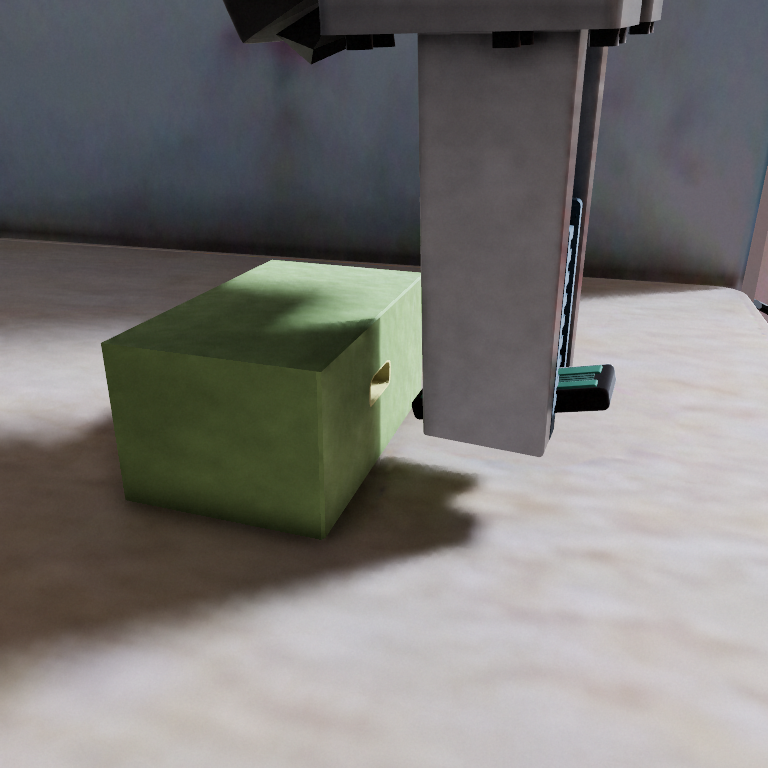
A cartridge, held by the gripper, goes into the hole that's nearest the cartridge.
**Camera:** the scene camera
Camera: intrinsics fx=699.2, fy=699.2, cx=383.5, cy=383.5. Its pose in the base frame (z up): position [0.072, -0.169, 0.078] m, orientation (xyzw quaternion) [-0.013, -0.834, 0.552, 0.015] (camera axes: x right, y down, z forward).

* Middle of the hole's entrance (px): (380, 381)
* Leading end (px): (421, 398)
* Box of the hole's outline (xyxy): [370, 362, 389, 404]
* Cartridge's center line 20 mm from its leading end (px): (510, 392)
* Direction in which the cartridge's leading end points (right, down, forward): [-0.89, 0.07, 0.46]
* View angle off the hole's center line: 74°
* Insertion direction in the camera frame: [-0.95, -0.13, 0.27]
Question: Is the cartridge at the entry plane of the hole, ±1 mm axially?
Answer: No
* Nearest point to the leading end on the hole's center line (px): (421, 387)
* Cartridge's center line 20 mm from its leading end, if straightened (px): (514, 411)
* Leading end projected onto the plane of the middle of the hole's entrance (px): (380, 392)
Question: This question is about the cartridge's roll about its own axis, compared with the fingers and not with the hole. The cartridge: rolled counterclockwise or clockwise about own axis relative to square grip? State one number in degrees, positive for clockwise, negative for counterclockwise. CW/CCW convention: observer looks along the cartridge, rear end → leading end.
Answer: -1
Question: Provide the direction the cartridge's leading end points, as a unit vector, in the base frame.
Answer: [0.87, -0.43, -0.25]
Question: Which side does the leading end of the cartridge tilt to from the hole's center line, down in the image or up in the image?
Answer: Down
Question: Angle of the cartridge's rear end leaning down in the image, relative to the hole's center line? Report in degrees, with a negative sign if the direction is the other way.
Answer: -11
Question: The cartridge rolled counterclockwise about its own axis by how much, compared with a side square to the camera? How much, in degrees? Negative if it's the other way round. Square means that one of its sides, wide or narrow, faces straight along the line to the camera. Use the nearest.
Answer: 26
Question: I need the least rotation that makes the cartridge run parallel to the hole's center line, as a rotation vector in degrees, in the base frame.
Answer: [-5, -14, 7]
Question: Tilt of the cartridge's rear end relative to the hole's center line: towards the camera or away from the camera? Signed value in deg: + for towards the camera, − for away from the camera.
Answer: 12
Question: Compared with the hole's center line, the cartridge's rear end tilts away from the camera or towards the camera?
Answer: Towards
